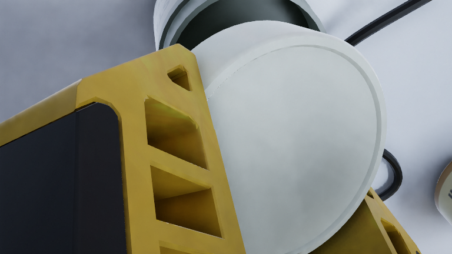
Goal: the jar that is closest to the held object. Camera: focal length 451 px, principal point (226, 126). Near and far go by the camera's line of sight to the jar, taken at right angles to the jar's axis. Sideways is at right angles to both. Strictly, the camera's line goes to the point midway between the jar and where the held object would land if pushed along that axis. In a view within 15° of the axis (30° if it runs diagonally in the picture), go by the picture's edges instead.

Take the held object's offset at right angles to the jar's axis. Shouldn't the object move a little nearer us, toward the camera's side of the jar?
Yes
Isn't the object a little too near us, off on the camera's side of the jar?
No
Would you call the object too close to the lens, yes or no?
No
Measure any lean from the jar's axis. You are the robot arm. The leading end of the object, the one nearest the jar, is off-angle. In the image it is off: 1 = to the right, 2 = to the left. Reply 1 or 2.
2
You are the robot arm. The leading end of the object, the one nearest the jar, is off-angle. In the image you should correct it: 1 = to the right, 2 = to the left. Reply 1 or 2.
1
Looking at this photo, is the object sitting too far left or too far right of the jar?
It's sitting too far left.
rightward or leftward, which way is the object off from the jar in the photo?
leftward
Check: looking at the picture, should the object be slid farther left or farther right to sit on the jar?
Farther right
